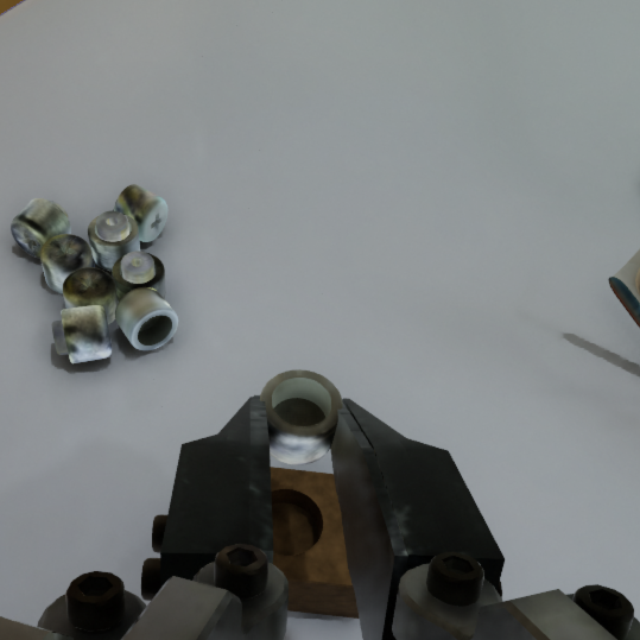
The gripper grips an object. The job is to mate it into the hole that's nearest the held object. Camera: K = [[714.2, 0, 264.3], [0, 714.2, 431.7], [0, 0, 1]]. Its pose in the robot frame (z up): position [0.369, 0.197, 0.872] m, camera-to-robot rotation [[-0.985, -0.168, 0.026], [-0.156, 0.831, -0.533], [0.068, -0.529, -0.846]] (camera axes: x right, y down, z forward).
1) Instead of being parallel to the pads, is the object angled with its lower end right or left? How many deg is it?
left, 0.1°
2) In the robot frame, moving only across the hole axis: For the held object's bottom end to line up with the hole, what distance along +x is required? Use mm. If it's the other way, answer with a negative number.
-1.6
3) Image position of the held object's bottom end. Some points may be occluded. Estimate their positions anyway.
(295, 436)
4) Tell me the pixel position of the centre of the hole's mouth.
(287, 521)
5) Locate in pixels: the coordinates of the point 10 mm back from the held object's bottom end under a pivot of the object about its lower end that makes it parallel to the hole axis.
(301, 407)
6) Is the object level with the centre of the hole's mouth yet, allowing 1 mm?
no
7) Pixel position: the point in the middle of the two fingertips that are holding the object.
(296, 408)
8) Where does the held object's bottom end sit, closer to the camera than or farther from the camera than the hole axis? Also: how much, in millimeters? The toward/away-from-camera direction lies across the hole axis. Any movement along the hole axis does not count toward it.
farther, 5.1 mm
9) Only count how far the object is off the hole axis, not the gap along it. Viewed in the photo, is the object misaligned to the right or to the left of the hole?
Left
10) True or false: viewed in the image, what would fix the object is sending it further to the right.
True
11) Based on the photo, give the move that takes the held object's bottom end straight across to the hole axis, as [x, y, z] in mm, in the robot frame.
[-1.6, 5.2, 0.0]
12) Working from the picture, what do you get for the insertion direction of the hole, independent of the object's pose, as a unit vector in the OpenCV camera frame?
[-0.07, 0.53, 0.85]
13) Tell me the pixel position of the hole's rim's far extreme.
(293, 489)
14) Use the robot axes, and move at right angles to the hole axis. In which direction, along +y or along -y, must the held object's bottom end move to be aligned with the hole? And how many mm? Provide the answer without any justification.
+y, 5.2 mm
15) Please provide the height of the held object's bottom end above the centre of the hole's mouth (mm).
26.7 mm
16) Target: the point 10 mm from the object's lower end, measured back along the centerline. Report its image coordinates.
(300, 406)
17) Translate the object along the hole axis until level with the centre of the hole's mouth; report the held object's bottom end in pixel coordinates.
(283, 499)
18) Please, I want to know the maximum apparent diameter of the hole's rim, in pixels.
73 px
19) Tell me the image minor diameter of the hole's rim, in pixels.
66 px
